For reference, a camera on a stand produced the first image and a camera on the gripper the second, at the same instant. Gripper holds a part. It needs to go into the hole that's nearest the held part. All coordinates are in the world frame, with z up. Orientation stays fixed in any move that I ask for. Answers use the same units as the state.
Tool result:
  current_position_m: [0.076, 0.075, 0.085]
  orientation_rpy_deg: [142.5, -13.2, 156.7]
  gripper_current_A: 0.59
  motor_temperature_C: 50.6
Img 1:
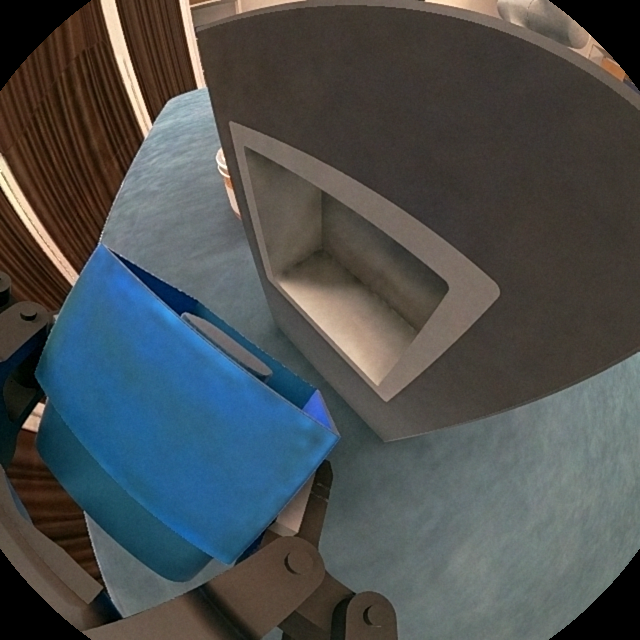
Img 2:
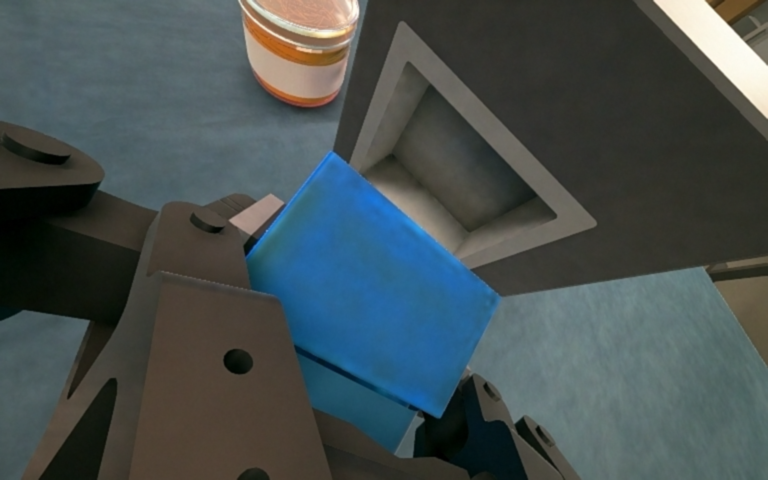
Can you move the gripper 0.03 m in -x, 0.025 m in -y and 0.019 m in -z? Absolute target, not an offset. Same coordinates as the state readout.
[0.046, 0.050, 0.066]
